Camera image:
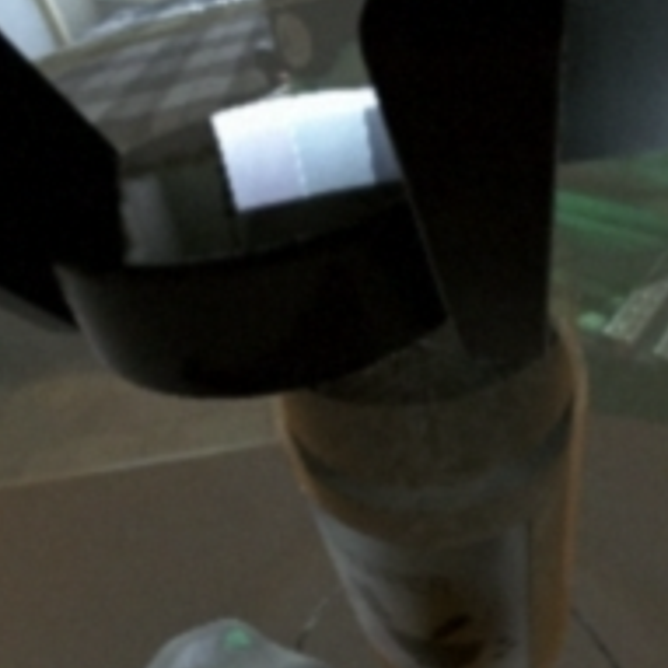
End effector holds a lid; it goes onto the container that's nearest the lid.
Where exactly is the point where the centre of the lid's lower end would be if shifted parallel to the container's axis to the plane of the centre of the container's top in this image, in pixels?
(330, 382)
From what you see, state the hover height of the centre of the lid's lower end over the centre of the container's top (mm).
21.7
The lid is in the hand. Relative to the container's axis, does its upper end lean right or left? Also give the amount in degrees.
1° right
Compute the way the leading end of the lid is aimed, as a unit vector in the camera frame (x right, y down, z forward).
[0.18, 0.85, 0.50]
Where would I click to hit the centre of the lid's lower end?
(289, 256)
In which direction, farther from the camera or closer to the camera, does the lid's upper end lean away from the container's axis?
farther
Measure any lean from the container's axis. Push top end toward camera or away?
toward
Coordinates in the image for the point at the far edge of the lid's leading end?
(285, 183)
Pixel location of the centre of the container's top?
(418, 355)
